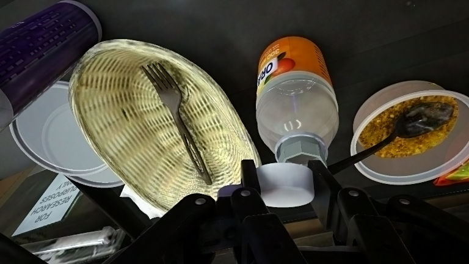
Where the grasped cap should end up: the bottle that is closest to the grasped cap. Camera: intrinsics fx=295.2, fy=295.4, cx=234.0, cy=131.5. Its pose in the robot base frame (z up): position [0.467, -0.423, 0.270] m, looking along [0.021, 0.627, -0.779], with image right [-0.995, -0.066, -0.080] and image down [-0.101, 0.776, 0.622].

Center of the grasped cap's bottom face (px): (281, 174)
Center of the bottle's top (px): (302, 169)
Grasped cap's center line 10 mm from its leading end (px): (282, 192)
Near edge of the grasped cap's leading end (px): (278, 162)
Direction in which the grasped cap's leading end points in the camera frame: [0.05, -0.87, 0.50]
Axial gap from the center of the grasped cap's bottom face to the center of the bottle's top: 12.9 mm
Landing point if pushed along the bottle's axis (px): (280, 158)
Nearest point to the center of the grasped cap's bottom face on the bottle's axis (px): (305, 185)
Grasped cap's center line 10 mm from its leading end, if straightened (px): (282, 188)
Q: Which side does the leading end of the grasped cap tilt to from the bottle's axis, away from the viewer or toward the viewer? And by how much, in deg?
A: 21° toward
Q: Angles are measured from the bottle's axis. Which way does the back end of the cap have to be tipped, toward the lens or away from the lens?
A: Toward the lens
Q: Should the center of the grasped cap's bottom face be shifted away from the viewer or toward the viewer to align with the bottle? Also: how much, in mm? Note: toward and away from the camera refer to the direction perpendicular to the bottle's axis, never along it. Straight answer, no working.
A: 10.6 mm away
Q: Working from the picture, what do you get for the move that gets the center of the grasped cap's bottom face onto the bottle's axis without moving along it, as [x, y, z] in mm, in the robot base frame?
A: [-14.7, 7.1, 0.0]
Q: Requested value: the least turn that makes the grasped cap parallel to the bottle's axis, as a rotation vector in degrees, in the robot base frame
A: [21, 3, 0]
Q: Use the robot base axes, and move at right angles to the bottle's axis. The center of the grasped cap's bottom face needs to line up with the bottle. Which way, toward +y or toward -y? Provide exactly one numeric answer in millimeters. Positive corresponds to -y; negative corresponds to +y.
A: -7.1
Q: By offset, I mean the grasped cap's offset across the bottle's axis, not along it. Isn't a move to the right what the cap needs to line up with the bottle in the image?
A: Yes
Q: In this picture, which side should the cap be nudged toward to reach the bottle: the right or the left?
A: It should be nudged toward the right.
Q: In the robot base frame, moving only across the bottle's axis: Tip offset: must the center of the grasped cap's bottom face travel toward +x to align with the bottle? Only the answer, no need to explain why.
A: No
